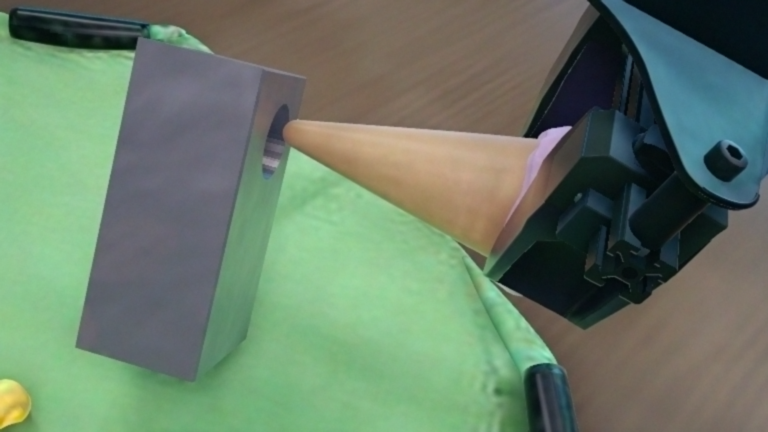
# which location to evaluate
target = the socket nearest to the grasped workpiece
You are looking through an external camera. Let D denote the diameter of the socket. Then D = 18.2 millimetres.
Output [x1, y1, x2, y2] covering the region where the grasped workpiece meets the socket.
[210, 0, 550, 340]
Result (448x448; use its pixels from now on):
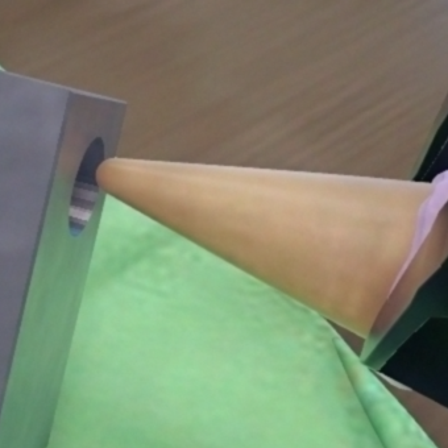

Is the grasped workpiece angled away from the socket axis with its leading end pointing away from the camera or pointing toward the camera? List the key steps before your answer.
If it were straight, the grasped workpiece would be seen about 76° from end-on
It's seen about 78° from end-on
Its tail end leans 78 - 76 = 2° away from the camera, so its leading end points toward the camera
So: Toward

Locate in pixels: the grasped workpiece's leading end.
(96, 171)

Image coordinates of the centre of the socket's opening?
(87, 187)

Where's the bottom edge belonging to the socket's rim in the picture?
(74, 237)

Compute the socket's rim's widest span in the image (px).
103

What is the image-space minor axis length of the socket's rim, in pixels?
26

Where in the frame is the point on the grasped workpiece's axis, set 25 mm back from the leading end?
(232, 213)

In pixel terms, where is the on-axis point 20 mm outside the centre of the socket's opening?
(195, 215)

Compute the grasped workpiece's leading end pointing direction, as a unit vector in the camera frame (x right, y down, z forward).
[-0.95, -0.30, 0.07]

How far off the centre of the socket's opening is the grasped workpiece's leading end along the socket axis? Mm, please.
1.4 mm

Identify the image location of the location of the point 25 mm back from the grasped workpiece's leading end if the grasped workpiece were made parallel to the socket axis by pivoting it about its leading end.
(233, 206)

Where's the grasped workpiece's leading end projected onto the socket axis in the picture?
(94, 189)

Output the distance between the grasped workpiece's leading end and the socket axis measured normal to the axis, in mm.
3.5
